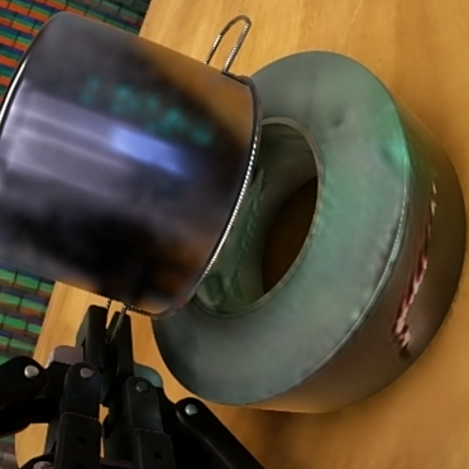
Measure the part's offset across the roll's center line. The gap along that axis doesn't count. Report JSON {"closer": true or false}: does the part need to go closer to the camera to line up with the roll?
{"closer": true}

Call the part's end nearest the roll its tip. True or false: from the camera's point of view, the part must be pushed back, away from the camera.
False

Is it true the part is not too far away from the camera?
No

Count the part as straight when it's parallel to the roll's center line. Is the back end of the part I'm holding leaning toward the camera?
No.

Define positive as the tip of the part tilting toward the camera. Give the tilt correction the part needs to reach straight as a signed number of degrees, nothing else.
-12.0

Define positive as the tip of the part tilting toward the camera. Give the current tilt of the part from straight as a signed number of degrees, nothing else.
12.0
